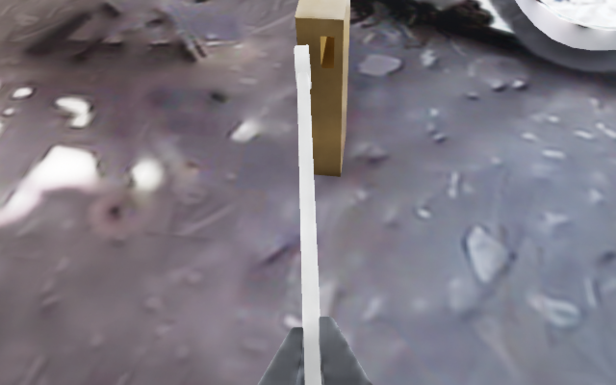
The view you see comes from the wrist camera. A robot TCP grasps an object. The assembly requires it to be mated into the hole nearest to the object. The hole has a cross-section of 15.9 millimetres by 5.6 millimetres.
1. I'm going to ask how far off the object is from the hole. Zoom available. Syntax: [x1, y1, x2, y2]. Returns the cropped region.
[180, 0, 400, 220]
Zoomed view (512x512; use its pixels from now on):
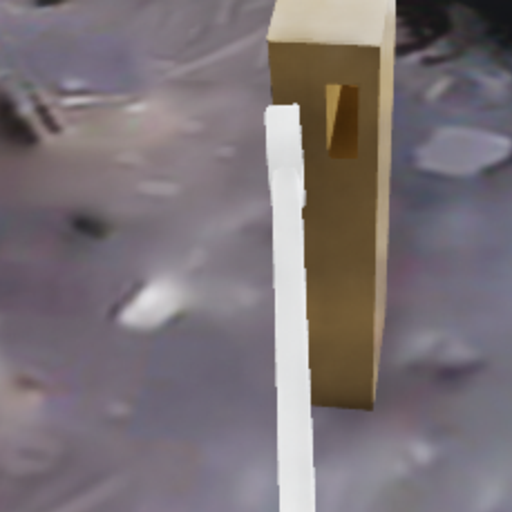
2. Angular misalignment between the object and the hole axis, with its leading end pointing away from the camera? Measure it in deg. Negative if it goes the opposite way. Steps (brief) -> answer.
If it were straight, the object would be seen about 40° from end-on
It's seen about 39° from end-on
Its back end leans 40 - 39 = 1° closer to the camera, so its leading end points farther from the camera
Final answer: 1
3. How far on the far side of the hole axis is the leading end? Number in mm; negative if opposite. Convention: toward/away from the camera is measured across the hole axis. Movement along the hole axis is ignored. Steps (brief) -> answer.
Leading end at x=284, y=125, hole at x=342, y=123
Gap along the axis ≈ 16.5 mm
Pushed straight in, it lands at x=298, y=61
Its miss has a component of 50.6 px closer to the camera
Scale that way ≈ 4.84 px/mm
Offset = 50.6 / 4.84 = 10.5 mm
Final answer: -10.5
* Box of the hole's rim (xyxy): [325, 84, 358, 159]
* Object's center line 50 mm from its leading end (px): x=293, y=371
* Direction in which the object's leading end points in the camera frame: [-0.03, -0.83, 0.56]
